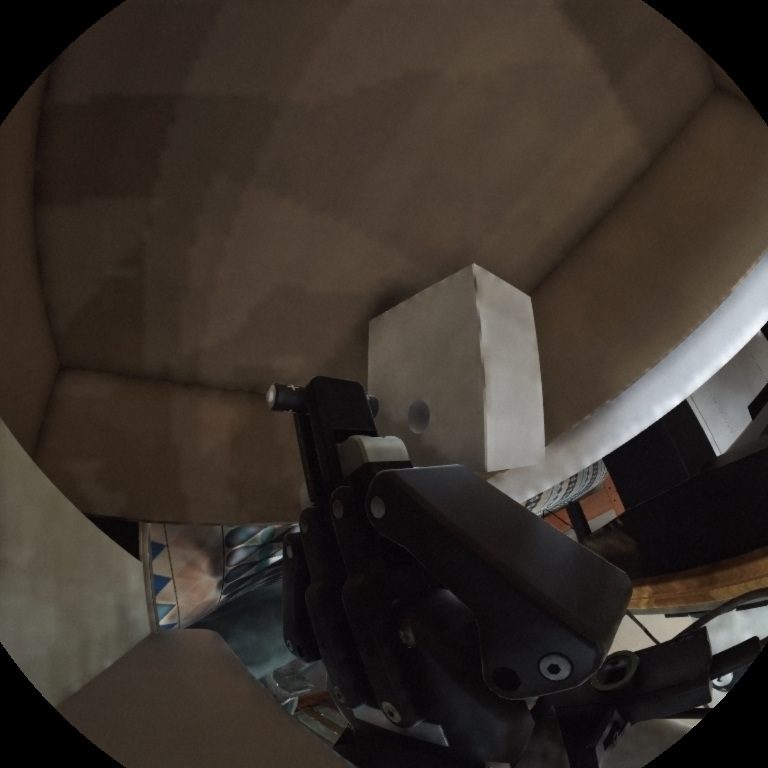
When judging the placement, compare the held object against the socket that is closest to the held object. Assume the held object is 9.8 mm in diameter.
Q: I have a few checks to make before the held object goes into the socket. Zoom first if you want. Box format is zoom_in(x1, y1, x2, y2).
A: zoom_in(350, 340, 460, 450)
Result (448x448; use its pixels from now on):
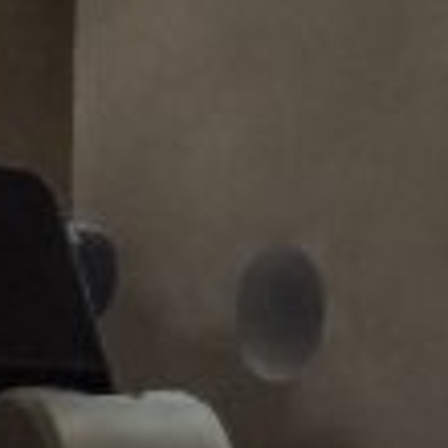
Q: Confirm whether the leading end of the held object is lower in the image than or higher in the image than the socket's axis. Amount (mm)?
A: higher, 1.9 mm
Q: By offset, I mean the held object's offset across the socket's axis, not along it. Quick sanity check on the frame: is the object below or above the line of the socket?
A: Above
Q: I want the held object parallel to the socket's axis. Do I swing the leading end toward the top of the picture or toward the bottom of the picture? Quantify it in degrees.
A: up, 1 degree
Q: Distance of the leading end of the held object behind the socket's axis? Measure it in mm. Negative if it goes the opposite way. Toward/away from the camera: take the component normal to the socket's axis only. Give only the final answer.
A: 13.0
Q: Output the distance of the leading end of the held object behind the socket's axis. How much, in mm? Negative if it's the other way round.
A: 13.0
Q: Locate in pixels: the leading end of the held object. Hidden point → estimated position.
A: [91, 276]
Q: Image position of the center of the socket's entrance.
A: [278, 312]
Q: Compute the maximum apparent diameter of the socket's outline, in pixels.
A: 138 px
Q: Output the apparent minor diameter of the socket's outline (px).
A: 90 px
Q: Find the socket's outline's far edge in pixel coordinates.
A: [234, 308]
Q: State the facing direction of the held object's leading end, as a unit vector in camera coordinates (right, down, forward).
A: [0.77, 0.13, 0.62]
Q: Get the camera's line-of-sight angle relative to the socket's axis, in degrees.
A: 49 degrees
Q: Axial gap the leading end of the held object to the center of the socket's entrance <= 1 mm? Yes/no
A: no
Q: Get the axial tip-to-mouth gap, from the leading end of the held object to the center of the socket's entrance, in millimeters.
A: 13.2 mm
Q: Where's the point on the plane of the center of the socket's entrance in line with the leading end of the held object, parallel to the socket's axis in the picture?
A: [198, 286]
